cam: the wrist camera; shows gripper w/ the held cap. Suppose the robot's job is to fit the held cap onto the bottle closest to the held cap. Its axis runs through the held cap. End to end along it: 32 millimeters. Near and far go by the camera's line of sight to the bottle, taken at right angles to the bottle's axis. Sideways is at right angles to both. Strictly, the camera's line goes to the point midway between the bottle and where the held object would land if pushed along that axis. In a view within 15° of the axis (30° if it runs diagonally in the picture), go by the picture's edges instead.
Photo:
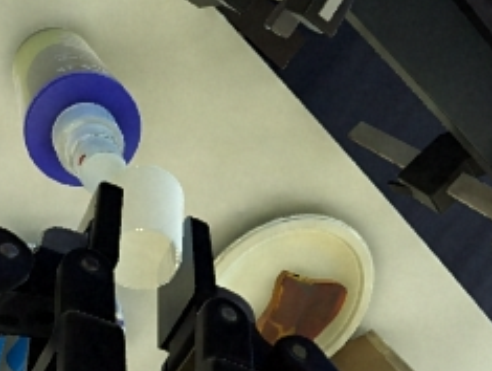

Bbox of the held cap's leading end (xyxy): [103, 164, 183, 231]
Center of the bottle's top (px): [104, 174]

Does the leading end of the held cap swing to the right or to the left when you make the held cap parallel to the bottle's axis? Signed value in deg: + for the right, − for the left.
-17

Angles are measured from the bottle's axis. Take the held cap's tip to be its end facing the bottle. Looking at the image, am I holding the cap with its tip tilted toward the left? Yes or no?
No
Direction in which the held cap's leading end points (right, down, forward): [-0.05, -0.32, 0.95]

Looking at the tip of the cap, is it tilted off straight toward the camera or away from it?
Toward
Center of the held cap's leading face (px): [143, 198]
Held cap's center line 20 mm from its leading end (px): [142, 236]

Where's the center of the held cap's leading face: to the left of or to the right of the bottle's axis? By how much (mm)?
7.6 mm right

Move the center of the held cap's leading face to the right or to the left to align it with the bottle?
Left
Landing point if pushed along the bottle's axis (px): [123, 163]
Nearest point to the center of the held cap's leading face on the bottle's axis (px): [122, 211]
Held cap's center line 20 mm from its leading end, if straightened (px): [159, 226]
